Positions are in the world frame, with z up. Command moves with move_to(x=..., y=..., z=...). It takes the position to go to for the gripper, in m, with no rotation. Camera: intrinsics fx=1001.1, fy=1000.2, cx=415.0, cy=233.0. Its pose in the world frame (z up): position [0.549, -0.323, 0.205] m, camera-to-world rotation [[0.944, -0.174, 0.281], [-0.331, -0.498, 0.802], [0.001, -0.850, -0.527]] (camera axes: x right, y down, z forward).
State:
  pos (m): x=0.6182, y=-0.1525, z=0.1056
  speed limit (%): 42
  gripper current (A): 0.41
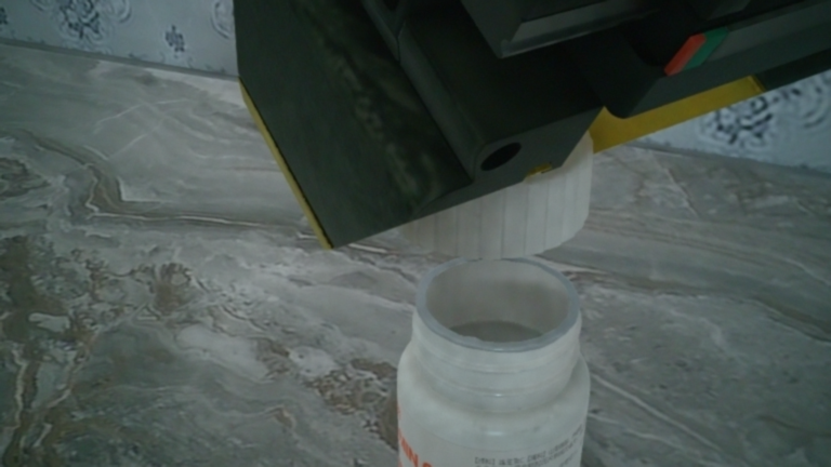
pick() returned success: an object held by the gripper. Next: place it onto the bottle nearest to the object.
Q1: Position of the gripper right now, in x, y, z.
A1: x=0.6182, y=-0.1525, z=0.1056
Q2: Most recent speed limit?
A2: 42%
